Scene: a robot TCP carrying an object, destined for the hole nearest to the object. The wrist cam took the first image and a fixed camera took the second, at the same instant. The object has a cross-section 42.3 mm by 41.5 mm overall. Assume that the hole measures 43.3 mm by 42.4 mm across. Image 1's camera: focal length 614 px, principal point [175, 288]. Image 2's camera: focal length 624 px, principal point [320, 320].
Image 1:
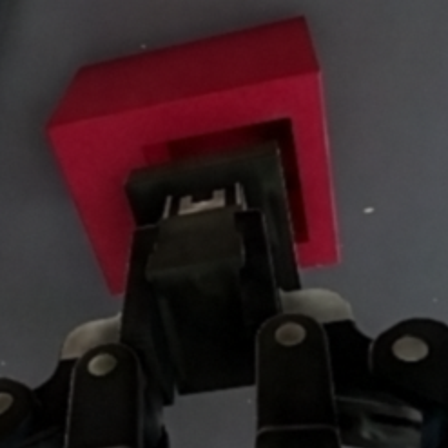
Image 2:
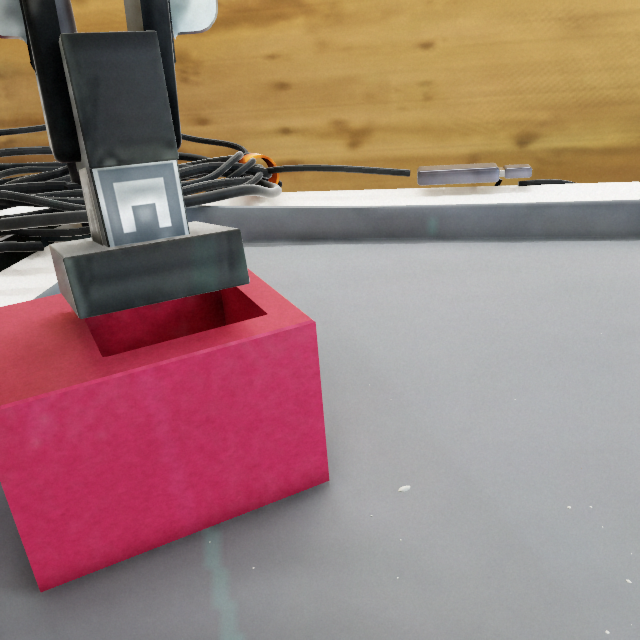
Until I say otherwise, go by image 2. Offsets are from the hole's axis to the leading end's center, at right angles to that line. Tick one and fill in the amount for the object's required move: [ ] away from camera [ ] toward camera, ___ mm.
Away from camera, 3.8 mm

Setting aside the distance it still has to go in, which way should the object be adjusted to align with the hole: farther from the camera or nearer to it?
Farther

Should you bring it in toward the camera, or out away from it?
Out away from it

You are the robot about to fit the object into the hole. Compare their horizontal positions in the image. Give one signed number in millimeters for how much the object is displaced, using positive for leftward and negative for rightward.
+3.5 mm

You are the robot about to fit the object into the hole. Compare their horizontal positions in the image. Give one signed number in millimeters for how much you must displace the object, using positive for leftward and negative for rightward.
-3.5 mm

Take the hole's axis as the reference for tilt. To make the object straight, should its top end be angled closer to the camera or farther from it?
It should be angled closer to the camera.

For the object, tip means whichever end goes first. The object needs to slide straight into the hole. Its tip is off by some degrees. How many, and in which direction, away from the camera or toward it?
10 degrees, toward the camera.

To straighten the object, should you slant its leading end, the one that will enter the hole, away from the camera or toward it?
away
